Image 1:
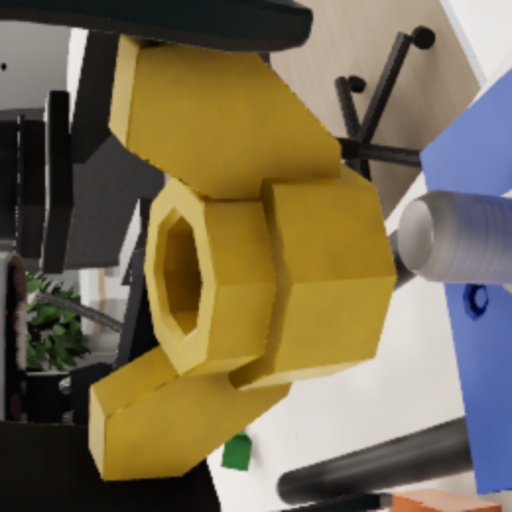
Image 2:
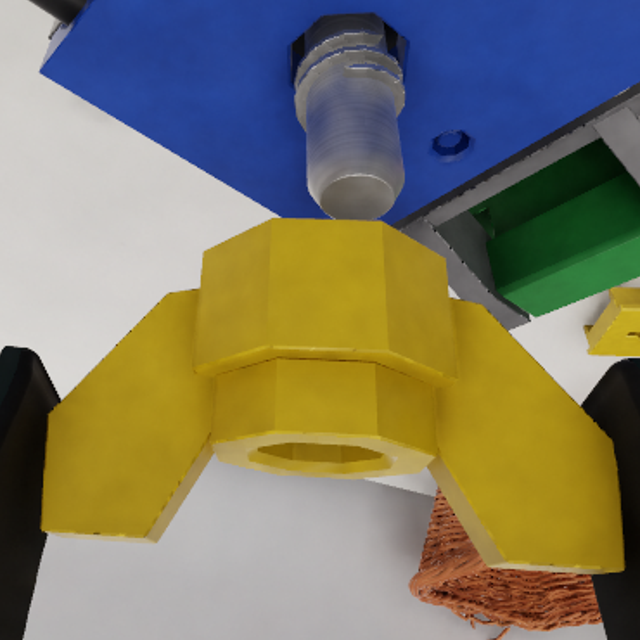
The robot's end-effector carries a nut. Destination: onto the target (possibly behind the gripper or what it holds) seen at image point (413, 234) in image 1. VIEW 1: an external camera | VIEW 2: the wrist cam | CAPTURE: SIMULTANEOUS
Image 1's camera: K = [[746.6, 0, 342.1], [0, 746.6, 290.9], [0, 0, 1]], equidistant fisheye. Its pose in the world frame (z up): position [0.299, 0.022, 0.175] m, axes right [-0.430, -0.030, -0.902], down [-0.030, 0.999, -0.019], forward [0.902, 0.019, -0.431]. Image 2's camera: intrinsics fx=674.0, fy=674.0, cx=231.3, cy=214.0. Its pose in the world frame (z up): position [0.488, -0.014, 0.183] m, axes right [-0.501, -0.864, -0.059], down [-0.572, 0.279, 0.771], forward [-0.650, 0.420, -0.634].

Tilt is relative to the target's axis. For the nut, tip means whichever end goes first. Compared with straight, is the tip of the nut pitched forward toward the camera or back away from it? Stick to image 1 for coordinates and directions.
The tip is pitched back away from the camera.
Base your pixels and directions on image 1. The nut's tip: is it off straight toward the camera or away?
Away, by 8°.
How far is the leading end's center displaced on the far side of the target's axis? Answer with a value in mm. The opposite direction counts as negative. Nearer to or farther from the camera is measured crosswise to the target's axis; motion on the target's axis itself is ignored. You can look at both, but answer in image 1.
2
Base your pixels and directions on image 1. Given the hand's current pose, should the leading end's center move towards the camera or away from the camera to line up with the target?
towards
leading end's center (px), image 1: [331, 266]
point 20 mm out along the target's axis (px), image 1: [304, 227]
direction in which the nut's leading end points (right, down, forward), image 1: [0.84, -0.07, 0.54]
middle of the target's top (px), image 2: [357, 200]
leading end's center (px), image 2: [320, 272]
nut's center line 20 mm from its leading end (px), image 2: [319, 405]
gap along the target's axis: 14 mm
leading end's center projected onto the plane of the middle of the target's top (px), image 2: [318, 201]
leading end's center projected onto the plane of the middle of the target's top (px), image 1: [405, 268]
